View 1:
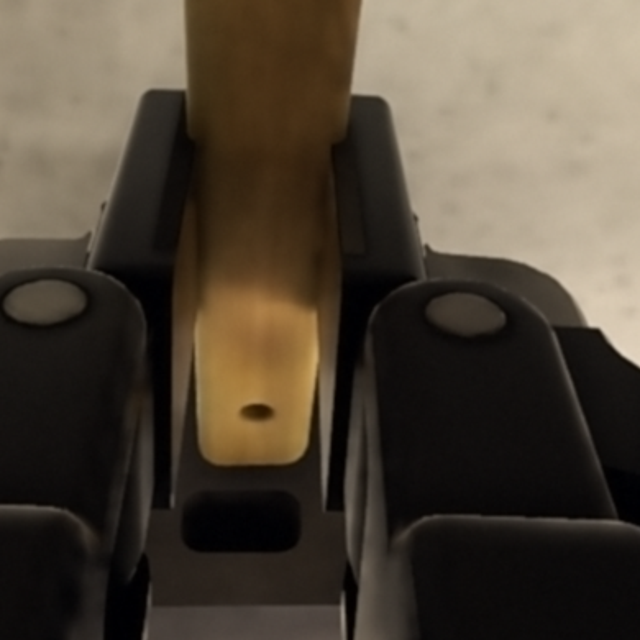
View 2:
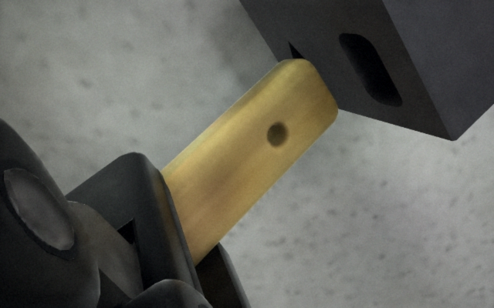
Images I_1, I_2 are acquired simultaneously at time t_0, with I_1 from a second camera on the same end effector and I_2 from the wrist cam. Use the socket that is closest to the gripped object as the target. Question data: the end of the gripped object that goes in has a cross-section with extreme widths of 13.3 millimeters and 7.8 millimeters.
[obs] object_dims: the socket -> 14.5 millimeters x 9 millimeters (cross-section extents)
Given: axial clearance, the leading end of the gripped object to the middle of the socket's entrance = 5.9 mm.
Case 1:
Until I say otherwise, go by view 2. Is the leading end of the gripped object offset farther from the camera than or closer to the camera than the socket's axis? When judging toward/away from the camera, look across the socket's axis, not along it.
Farther
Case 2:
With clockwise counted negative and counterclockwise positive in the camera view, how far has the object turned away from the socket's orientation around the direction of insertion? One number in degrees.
+2°
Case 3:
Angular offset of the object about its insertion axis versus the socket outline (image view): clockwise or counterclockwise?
counterclockwise
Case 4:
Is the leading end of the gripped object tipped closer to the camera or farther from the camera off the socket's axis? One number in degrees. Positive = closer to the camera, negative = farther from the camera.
-7
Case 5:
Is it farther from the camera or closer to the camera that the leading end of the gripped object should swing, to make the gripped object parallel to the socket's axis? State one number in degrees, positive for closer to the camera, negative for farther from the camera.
7
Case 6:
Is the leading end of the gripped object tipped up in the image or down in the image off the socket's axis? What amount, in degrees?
Up, 3°
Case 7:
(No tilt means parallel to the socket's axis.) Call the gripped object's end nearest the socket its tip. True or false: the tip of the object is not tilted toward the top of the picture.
False
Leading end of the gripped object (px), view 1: (252, 444)
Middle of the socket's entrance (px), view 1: (241, 520)
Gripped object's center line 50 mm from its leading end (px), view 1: (265, 152)
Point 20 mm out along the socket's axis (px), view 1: (242, 413)
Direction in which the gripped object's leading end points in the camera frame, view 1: [-0.06, 0.66, 0.75]
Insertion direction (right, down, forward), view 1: [-0.04, 0.76, 0.65]
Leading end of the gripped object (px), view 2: (316, 82)
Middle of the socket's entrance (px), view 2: (370, 70)
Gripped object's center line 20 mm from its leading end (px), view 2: (234, 163)
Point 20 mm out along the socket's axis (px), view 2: (279, 153)
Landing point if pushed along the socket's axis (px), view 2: (341, 61)
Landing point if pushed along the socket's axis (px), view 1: (252, 473)
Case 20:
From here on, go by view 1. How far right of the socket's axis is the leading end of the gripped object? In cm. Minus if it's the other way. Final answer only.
0.13
